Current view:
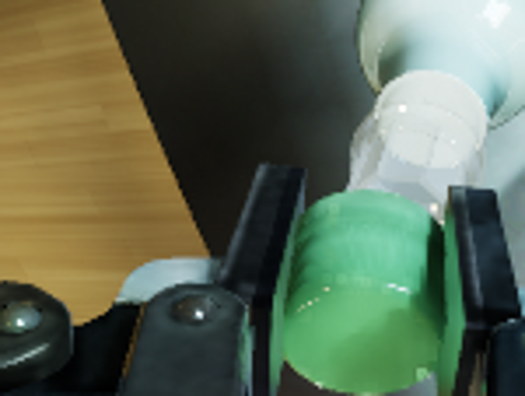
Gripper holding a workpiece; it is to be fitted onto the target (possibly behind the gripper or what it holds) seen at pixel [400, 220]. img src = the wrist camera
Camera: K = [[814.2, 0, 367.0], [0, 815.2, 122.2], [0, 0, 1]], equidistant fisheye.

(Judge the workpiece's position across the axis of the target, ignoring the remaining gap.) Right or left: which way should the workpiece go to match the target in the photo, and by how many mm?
Right, 3.5 mm
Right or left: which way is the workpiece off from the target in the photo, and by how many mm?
Left, 3.5 mm
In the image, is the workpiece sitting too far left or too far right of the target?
Left
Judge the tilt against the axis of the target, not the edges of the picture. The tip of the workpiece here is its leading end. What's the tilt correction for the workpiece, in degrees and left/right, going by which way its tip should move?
11° right
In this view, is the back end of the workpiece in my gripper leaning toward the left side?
No
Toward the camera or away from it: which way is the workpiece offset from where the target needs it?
Toward
